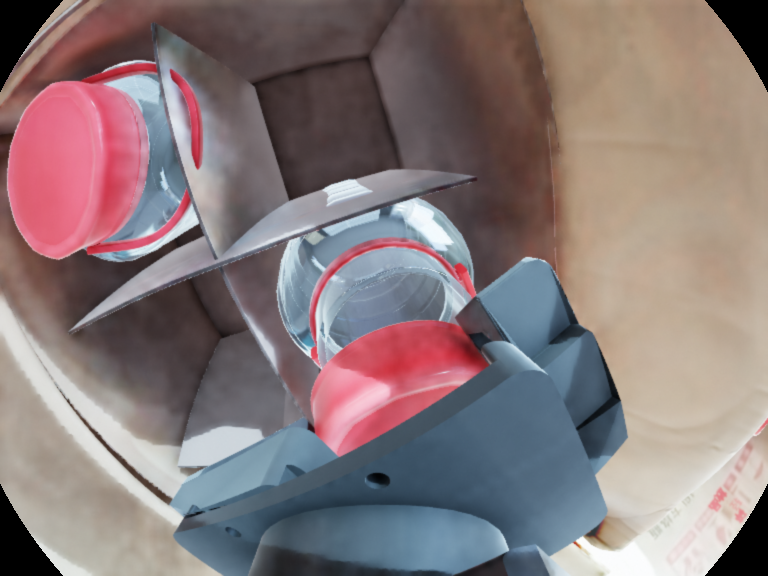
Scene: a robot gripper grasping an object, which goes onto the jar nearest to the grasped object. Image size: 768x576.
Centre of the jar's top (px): (402,347)
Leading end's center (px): (404,396)
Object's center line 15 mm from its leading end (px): (412,415)
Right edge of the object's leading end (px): (488,360)
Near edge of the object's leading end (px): (375,329)
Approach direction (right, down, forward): [-0.20, -0.40, 0.89]
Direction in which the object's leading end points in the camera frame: [-0.22, -0.46, 0.86]
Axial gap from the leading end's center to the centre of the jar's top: 15.3 mm
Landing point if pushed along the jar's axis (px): (398,380)
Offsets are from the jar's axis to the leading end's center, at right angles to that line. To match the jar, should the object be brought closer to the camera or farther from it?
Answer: Closer
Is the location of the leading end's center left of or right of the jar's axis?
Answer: Left
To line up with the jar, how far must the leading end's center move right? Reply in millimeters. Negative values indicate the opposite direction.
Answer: 9.6
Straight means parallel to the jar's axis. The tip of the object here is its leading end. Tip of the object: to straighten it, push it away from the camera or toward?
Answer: Away
